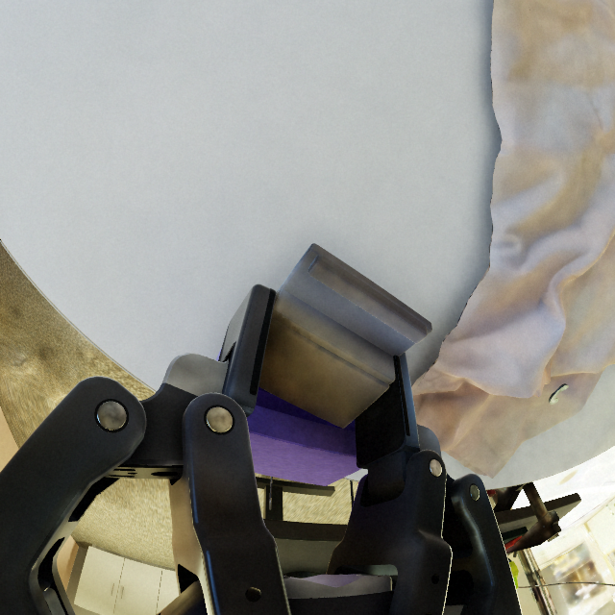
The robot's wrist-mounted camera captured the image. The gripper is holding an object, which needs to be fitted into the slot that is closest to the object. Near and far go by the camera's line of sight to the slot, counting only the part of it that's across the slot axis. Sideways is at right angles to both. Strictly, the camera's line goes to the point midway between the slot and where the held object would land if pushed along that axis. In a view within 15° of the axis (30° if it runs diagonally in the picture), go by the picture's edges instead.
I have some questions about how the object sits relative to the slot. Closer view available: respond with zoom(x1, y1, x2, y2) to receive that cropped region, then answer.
zoom(150, 200, 410, 460)
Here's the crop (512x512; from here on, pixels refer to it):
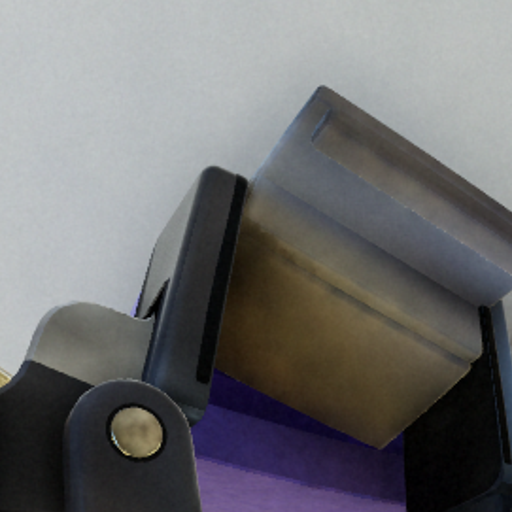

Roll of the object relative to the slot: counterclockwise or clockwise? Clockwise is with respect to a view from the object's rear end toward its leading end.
Clockwise

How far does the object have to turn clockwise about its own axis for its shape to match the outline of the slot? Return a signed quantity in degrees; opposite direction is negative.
-9.3

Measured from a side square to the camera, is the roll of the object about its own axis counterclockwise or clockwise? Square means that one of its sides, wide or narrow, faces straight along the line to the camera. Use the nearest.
Counterclockwise

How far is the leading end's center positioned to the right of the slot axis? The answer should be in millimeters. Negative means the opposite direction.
-5.4

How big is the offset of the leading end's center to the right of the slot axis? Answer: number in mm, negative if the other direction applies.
-5.4

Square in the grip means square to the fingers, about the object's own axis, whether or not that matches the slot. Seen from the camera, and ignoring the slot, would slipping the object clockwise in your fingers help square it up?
No

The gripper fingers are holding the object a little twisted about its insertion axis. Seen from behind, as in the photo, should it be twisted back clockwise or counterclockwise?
Counterclockwise

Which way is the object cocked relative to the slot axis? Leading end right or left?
Left

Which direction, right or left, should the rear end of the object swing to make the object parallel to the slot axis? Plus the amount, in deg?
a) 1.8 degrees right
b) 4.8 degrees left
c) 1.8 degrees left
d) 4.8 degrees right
b

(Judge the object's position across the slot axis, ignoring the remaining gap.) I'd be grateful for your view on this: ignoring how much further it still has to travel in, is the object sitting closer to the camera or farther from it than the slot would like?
closer

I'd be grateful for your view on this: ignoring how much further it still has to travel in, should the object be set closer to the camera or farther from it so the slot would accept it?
farther

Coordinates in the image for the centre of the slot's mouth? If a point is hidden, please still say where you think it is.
(302, 381)

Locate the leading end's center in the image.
(286, 354)

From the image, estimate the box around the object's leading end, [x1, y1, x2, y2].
[155, 254, 392, 452]

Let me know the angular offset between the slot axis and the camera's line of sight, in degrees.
40.8

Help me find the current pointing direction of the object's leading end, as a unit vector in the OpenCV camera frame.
[-0.51, 0.59, 0.63]

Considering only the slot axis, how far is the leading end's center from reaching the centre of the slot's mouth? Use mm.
6.7 mm

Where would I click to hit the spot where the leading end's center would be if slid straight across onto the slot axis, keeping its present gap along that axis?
(320, 364)

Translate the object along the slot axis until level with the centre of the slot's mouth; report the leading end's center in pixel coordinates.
(270, 373)
